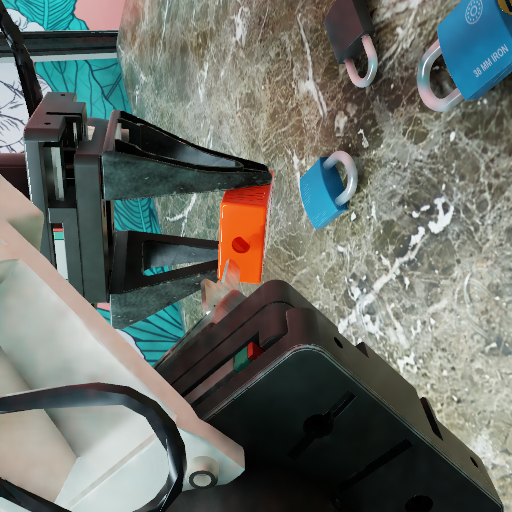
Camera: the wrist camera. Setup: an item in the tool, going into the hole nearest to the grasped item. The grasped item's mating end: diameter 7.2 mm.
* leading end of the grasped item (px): [234, 263]
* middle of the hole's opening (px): [241, 245]
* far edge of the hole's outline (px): [238, 253]
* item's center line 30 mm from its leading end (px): [227, 292]
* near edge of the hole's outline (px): [243, 236]
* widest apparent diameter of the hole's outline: 19 px
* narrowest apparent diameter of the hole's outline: 17 px
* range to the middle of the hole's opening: 25.4 cm
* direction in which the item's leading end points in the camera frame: [0.05, -0.36, 0.93]
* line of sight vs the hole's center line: 28°
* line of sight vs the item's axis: 22°
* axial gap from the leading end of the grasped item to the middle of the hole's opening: 11.5 mm
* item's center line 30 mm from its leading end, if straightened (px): [223, 301]
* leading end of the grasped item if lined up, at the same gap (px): [237, 257]
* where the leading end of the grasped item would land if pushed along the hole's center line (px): [237, 250]
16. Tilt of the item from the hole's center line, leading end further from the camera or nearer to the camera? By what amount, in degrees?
further, 8°
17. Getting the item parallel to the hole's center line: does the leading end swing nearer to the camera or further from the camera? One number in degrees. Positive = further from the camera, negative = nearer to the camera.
-8
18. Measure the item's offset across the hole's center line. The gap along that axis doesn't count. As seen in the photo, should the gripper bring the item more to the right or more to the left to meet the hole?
It should bring it more to the right.
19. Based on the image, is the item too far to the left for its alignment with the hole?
Yes
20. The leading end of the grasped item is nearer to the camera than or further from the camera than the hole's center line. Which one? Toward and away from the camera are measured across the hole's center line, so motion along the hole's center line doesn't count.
further
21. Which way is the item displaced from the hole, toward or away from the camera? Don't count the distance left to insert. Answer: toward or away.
away
